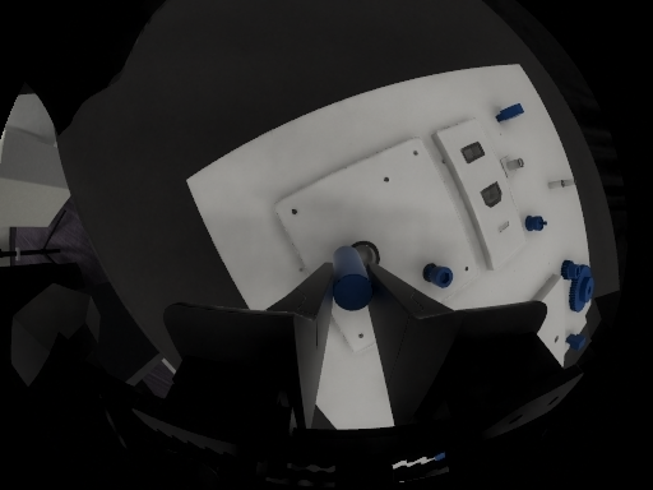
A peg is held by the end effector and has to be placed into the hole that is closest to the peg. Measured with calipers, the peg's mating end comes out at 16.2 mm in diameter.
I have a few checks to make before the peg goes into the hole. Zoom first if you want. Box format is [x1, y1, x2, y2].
[290, 200, 420, 330]
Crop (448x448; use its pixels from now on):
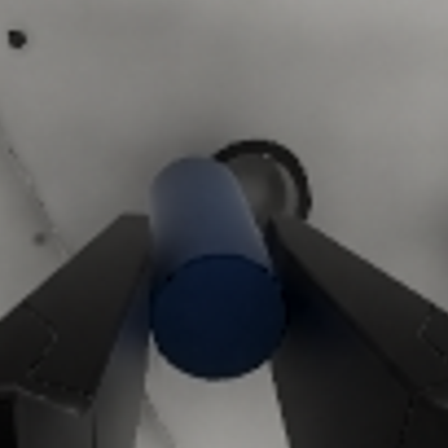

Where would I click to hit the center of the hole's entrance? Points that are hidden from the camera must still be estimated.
(252, 201)

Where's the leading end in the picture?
(194, 201)

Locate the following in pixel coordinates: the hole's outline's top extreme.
(253, 153)

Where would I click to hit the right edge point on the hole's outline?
(298, 200)

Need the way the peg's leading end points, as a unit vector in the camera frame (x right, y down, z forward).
[0.02, -0.21, 0.98]

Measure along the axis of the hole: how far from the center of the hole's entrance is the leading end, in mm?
Can't tell exactly when looking along the axis: roughly 0 to 14 mm. A side view would help.

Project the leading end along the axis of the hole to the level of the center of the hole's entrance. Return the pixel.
(191, 199)

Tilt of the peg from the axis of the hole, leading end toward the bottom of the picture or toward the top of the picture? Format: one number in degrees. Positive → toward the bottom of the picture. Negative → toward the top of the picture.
-9.7

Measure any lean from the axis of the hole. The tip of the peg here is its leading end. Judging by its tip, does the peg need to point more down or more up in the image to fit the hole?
down

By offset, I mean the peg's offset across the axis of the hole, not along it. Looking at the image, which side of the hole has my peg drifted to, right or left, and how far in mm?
Left, 11.0 mm

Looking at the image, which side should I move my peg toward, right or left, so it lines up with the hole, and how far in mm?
Right, 11.0 mm

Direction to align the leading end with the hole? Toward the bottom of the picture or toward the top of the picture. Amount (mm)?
0.6 mm down

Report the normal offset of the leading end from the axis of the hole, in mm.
11.0
